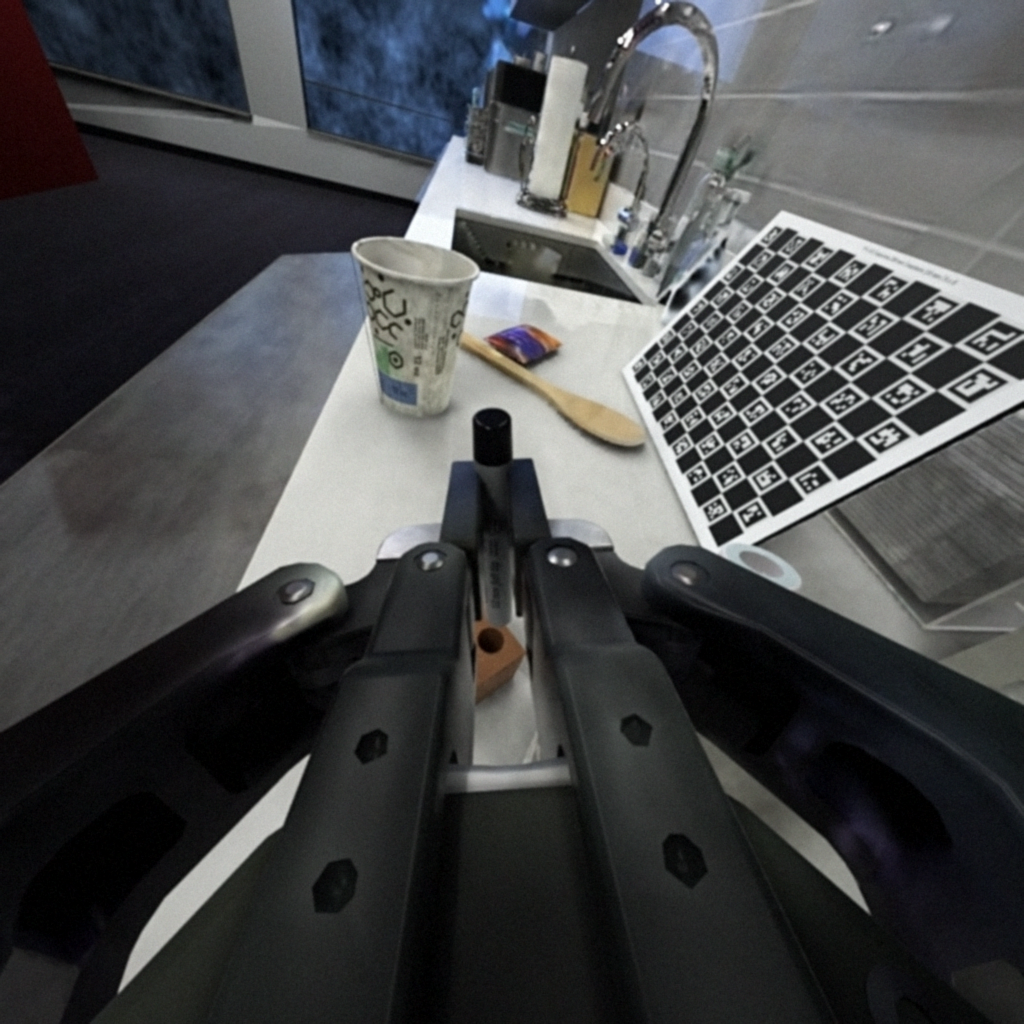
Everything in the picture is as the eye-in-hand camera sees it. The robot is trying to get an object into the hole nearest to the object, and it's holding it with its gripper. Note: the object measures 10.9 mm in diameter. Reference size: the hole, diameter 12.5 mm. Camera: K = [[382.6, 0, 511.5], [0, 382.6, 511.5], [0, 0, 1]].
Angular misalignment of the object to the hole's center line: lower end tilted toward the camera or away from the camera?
Away
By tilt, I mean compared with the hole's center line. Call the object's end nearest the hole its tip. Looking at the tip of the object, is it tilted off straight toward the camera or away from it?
Away
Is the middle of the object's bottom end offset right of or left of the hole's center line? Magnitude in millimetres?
0.4 mm left
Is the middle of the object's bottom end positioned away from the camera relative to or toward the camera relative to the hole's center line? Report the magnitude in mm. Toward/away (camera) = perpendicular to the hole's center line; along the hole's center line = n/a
4.3 mm toward
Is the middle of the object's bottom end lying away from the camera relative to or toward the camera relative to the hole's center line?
Toward
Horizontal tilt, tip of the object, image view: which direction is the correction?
Left
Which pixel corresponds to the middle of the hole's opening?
[490, 640]
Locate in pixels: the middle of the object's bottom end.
[498, 614]
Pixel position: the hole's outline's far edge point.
[495, 628]
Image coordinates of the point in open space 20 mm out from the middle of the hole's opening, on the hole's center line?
[498, 619]
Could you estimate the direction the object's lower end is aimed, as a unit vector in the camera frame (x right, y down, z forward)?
[-0.01, 0.69, 0.72]
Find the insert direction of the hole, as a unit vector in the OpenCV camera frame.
[-0.20, 0.68, 0.71]
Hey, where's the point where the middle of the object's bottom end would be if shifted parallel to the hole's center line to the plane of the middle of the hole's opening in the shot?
[486, 648]
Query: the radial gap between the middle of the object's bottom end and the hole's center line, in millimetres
4.3
